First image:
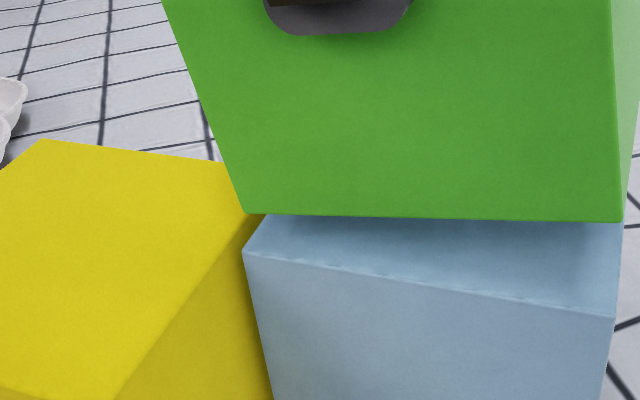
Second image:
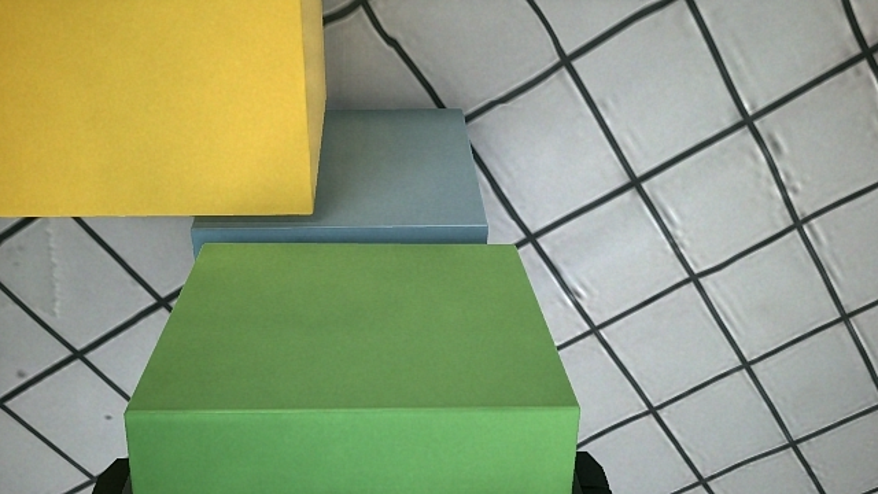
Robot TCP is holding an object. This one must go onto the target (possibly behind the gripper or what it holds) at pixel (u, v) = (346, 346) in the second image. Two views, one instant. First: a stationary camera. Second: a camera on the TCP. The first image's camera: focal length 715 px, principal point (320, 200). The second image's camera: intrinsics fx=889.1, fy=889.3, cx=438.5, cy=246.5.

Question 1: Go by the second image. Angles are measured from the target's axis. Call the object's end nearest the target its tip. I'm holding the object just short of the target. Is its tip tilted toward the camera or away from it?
Away from the camera.

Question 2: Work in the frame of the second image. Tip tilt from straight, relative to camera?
10° away from the camera.

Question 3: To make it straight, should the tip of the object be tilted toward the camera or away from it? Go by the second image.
The tip should be tilted 10° toward the camera.

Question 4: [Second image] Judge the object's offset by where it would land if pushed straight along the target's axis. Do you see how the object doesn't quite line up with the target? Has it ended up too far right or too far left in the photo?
It's ended up too far right.

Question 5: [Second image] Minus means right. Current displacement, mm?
-3.8 mm

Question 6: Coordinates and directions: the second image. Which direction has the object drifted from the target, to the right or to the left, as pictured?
It has drifted to the right.
